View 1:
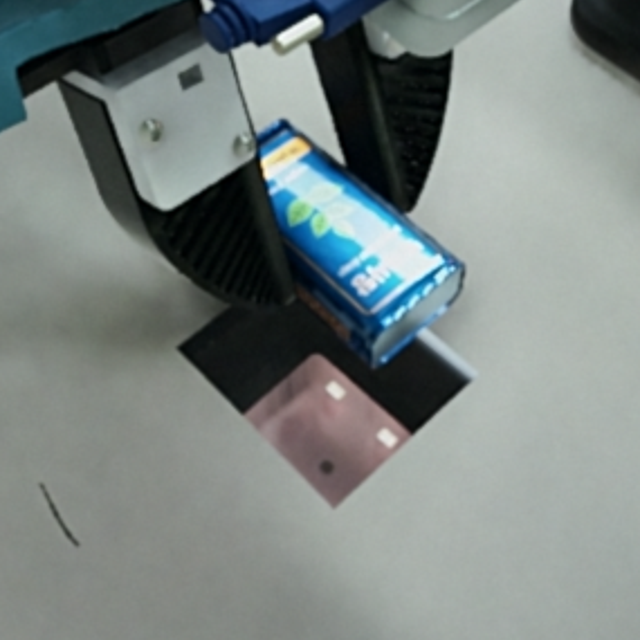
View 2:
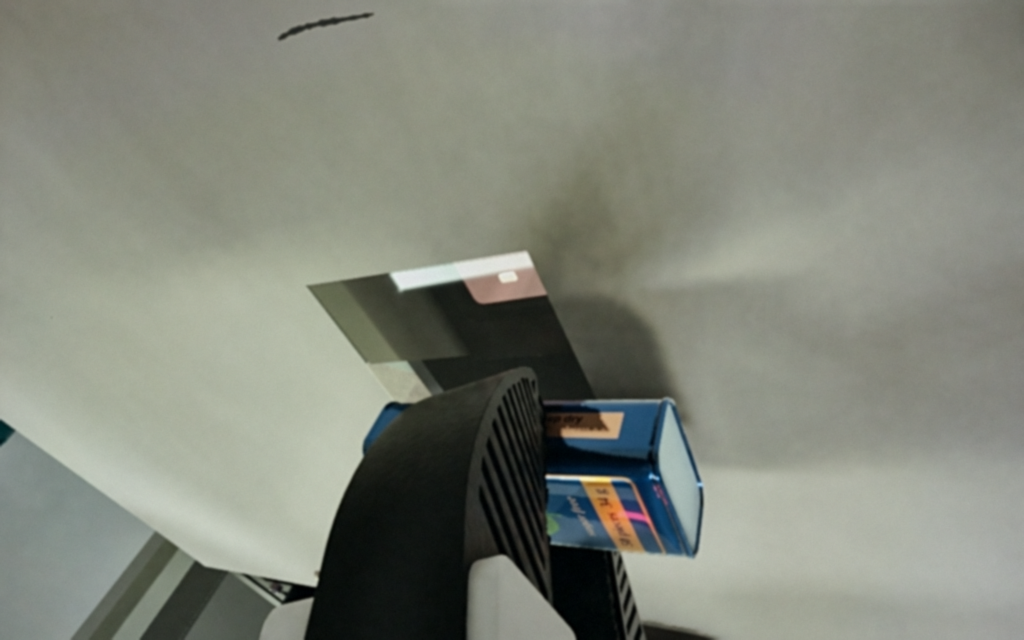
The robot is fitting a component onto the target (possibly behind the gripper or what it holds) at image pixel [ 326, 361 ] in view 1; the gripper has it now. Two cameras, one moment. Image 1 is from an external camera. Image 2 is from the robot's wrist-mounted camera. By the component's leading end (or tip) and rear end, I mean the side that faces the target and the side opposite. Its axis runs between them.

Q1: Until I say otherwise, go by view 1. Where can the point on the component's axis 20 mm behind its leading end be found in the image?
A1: [326, 216]

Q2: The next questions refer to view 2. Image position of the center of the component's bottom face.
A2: [540, 439]

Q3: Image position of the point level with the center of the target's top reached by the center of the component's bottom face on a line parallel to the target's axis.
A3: [552, 402]

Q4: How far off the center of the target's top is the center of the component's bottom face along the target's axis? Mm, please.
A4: 12.9 mm

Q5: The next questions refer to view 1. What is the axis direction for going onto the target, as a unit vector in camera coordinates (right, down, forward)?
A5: [-0.03, 0.63, 0.78]

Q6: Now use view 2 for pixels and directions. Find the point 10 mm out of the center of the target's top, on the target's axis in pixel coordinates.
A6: [442, 381]

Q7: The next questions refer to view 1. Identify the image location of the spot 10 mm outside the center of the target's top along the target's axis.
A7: [326, 344]

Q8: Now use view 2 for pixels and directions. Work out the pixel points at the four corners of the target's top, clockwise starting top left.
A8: [303, 285], [526, 248], [609, 424], [410, 424]

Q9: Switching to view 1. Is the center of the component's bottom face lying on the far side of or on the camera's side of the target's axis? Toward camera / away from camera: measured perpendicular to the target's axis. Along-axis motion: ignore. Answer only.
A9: Far side

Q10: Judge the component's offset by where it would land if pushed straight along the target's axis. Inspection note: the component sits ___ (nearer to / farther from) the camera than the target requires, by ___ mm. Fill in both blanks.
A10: Farther from, 30.3 mm

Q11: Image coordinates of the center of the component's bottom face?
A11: [326, 255]

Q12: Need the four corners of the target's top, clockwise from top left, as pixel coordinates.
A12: [172, 348], [320, 236], [481, 374], [334, 511]

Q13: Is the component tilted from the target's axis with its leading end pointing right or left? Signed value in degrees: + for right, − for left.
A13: 0.0

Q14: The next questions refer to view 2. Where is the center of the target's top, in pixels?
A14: [456, 354]

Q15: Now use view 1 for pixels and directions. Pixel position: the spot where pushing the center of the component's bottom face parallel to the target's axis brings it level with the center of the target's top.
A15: [326, 278]

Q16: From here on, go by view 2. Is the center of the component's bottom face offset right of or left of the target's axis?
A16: Right
